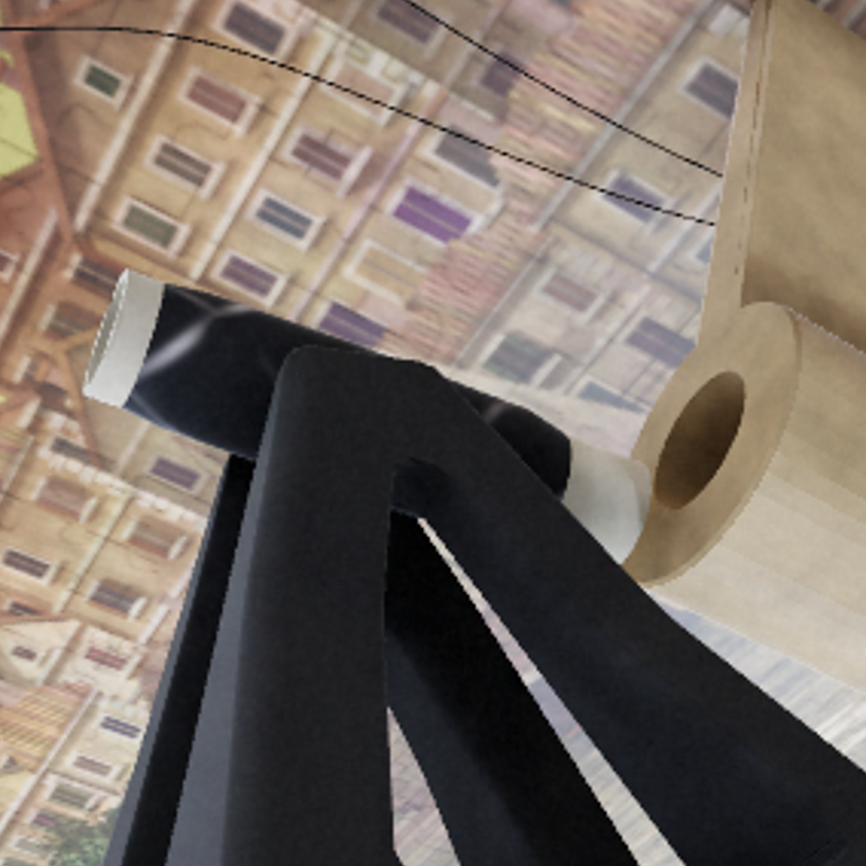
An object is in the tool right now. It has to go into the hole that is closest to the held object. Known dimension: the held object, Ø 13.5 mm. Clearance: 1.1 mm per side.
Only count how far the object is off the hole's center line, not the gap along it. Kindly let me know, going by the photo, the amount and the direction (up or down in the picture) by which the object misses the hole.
Down, 10.3 mm
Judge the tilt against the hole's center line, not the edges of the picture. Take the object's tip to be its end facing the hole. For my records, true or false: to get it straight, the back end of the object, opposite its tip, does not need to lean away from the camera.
False
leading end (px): (621, 516)
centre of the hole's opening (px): (698, 440)
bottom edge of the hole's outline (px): (662, 509)
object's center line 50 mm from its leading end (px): (130, 341)
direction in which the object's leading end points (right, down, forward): [0.85, 0.29, 0.44]
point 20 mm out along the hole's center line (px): (529, 349)
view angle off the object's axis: 66.1°
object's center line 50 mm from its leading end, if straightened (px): (153, 281)
